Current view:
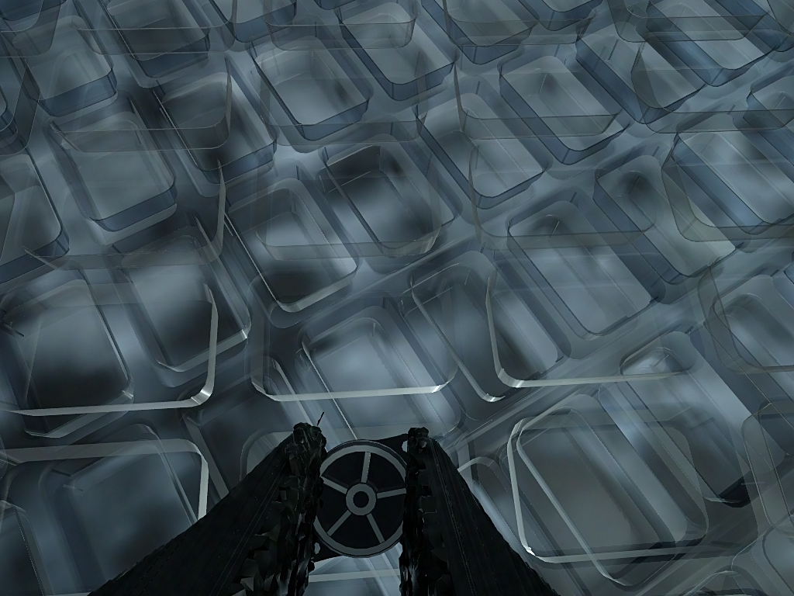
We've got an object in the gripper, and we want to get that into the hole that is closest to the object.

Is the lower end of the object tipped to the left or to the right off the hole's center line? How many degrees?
Right, 1°
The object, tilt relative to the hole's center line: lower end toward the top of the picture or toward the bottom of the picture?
Up
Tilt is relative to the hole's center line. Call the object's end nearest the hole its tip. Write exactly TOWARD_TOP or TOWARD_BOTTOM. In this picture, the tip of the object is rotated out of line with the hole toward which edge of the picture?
TOWARD_TOP
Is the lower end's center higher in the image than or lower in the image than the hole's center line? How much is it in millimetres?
Higher, 0.4 mm
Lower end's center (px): (362, 494)
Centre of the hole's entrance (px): (360, 498)
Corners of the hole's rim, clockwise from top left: (245, 431), (466, 417), (485, 570), (239, 589)
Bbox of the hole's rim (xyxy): [239, 417, 485, 589]
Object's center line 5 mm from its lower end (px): (361, 498)
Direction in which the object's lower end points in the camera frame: [-0.03, 0.21, 0.98]
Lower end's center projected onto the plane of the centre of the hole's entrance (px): (362, 495)
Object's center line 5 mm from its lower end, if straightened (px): (361, 491)
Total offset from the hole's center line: 0.5 mm
